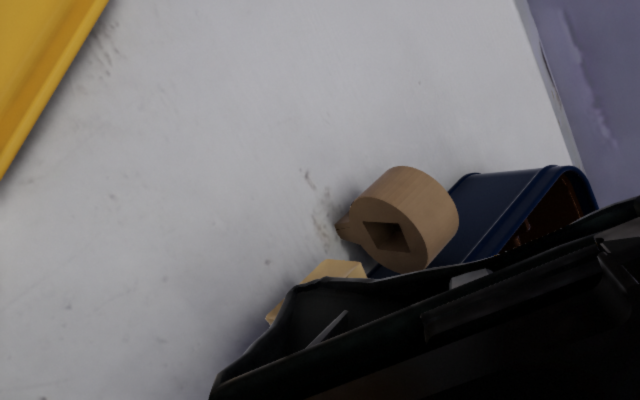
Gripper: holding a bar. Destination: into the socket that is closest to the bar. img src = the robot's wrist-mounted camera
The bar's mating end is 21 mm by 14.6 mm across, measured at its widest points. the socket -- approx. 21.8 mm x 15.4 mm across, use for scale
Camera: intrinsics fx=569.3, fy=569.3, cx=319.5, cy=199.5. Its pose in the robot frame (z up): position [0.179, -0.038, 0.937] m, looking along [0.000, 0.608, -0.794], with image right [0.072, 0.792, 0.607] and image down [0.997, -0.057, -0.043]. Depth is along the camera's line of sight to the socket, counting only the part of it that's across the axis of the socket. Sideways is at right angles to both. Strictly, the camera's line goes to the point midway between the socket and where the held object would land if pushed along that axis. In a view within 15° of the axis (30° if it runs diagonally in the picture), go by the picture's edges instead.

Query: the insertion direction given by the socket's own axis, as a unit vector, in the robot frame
[-0.51, 0.86, 0.00]

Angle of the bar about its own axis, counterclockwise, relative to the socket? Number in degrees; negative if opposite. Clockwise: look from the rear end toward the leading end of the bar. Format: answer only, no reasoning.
1

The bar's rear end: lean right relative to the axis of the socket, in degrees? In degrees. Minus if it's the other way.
0

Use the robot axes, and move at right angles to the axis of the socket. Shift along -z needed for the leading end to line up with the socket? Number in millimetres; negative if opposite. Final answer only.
8.7

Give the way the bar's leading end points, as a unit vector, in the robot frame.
[-0.51, 0.86, -0.02]

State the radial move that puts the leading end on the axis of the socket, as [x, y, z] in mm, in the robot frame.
[3.9, 2.3, -8.7]

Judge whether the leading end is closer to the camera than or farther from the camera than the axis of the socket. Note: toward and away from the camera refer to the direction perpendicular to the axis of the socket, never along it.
closer
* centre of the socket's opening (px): (386, 236)
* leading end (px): (351, 274)
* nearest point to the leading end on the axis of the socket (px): (342, 282)
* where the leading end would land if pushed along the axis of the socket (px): (396, 228)
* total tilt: 1°
